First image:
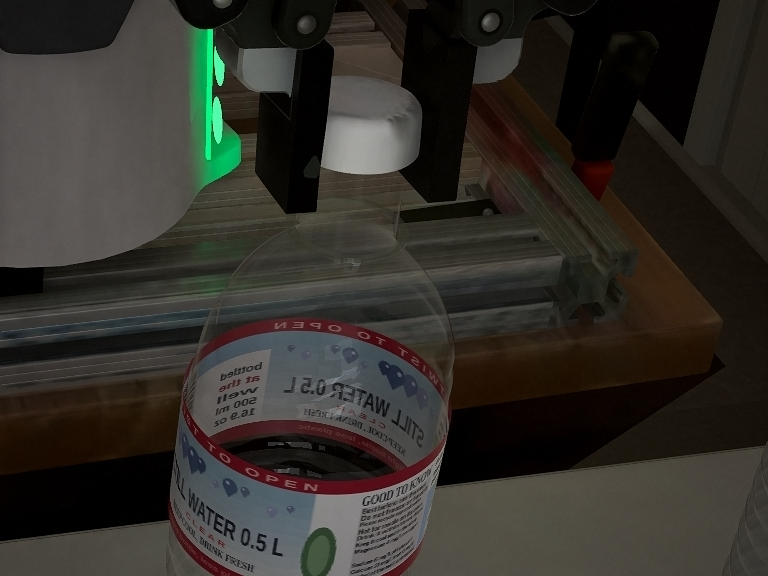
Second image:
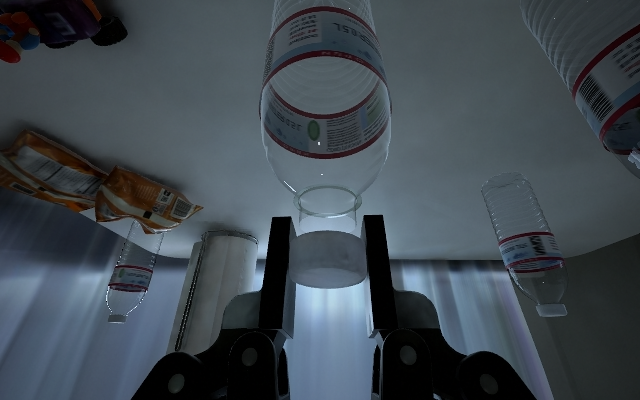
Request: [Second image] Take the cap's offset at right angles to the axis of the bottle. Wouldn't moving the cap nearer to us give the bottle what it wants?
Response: No
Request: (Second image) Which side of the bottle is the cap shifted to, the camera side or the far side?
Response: The camera side, 2 mm.
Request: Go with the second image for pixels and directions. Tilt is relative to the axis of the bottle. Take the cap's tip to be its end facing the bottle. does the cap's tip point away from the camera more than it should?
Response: yes
